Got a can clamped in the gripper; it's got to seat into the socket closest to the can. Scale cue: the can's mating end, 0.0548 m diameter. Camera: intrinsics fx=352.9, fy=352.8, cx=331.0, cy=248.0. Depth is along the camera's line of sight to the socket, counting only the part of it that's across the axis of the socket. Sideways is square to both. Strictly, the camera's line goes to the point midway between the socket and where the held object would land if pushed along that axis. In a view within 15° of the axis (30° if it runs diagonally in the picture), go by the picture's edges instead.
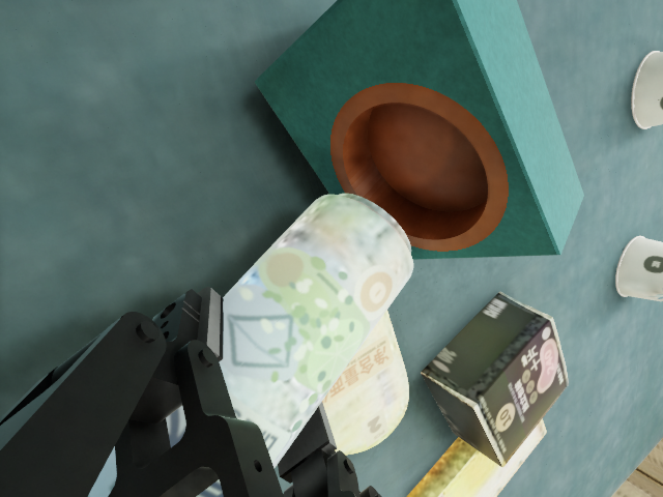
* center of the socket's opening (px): (407, 179)
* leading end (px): (370, 228)
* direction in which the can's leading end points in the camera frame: [0.61, -0.71, 0.35]
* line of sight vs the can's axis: 63.2°
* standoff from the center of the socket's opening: 0.0054 m
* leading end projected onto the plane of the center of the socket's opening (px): (376, 221)
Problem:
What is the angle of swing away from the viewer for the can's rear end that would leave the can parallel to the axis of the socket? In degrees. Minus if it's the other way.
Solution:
-8.7
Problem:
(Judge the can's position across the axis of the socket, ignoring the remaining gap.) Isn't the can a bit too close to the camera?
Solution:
No
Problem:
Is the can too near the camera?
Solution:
No
